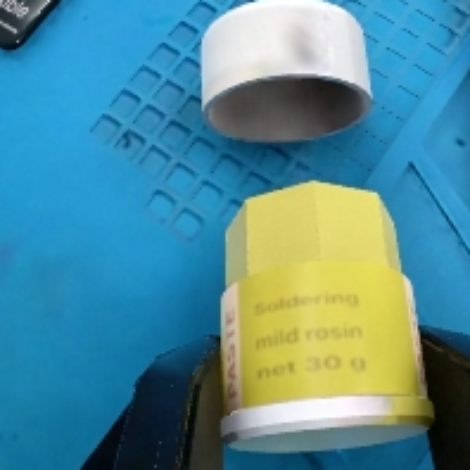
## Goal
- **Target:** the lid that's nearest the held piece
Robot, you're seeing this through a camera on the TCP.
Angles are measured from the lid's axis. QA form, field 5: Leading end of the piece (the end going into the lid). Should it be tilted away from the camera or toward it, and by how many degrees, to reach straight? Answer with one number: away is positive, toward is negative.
-16°
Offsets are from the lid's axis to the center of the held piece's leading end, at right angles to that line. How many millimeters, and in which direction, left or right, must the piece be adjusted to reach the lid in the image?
2.6 mm, left
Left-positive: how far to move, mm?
2.6 mm
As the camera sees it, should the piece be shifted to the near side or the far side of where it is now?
the far side
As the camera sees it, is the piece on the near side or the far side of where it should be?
the near side
